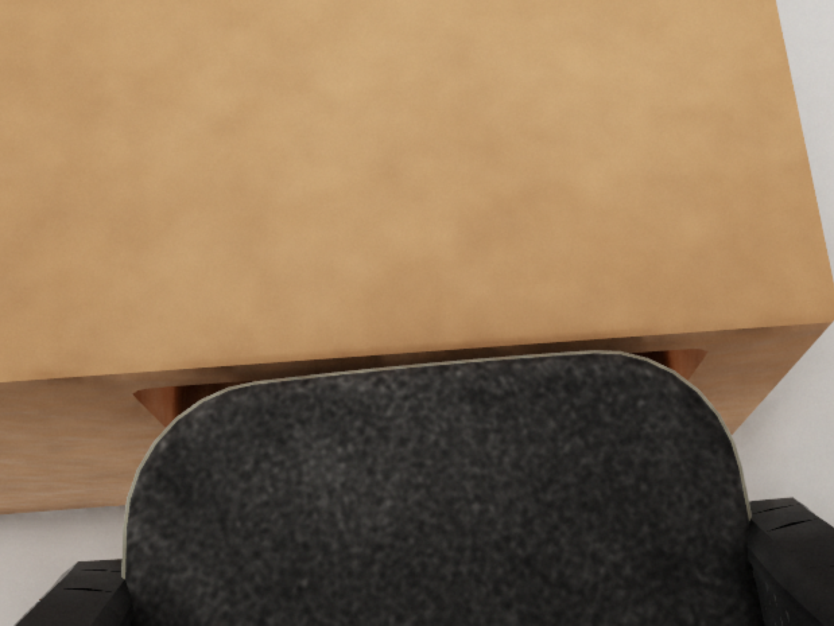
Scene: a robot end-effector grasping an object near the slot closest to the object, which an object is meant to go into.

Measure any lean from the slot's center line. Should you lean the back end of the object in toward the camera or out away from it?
away
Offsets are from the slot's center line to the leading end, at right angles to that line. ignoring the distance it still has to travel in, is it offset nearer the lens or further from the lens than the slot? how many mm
nearer the lens, 9 mm
